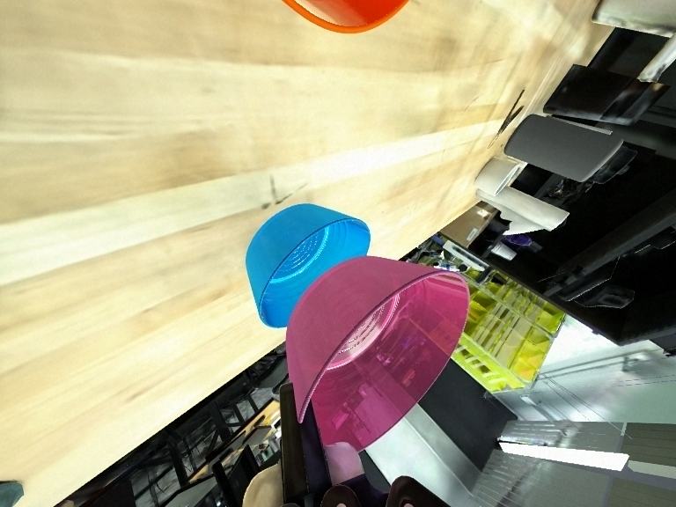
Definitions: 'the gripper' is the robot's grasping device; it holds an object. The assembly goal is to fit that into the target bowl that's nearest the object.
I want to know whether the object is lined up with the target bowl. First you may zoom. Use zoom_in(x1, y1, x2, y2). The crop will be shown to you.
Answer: zoom_in(140, 130, 460, 450)
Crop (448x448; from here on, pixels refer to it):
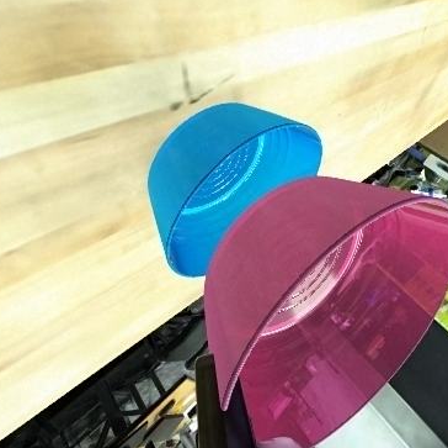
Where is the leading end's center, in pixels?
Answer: [292, 260]
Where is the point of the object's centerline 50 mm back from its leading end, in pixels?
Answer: [367, 338]
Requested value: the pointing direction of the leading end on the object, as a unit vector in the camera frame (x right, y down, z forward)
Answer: [-0.53, -0.38, 0.76]
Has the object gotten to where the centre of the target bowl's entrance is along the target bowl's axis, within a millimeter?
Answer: no
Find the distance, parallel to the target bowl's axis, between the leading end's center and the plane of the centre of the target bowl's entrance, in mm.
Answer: 43.9 mm
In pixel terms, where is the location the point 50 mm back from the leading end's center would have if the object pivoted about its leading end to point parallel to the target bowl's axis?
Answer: [371, 344]
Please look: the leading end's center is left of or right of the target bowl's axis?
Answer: left
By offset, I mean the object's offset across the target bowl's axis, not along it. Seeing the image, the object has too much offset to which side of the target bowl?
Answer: The left
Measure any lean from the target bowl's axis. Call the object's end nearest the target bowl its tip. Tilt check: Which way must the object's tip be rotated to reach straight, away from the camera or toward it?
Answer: The tip must be rotated 22° toward the camera.
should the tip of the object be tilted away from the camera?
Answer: no
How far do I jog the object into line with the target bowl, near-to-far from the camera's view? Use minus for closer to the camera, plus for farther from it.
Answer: +15.5 mm
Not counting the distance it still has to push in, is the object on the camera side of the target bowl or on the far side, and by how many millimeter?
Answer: On the camera side, 15.5 mm.
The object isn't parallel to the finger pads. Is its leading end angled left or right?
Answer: left
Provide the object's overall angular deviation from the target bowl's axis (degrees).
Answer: 22°
